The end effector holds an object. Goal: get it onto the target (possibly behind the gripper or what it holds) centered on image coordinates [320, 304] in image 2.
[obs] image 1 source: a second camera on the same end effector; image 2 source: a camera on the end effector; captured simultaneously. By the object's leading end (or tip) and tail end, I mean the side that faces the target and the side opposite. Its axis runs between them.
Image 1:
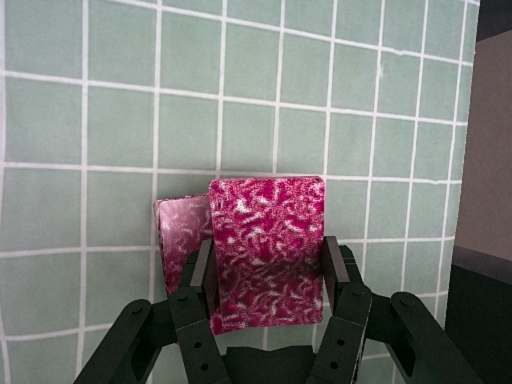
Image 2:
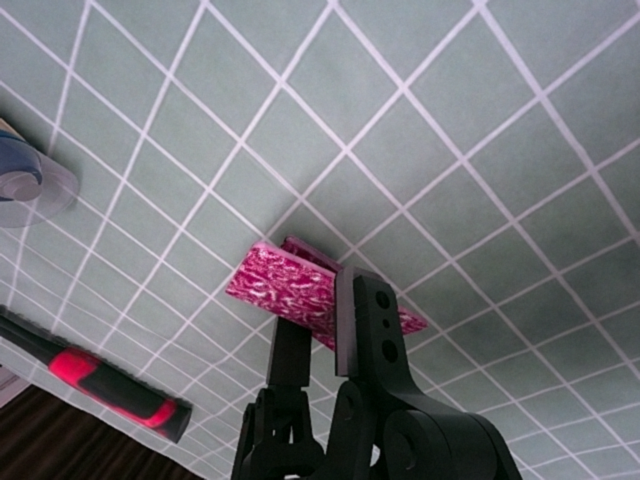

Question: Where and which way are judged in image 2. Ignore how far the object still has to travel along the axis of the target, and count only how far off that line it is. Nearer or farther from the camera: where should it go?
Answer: farther
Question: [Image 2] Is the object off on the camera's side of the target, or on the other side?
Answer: the camera's side
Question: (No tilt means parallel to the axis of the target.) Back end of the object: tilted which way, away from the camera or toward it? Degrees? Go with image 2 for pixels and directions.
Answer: Away from the camera, 24°
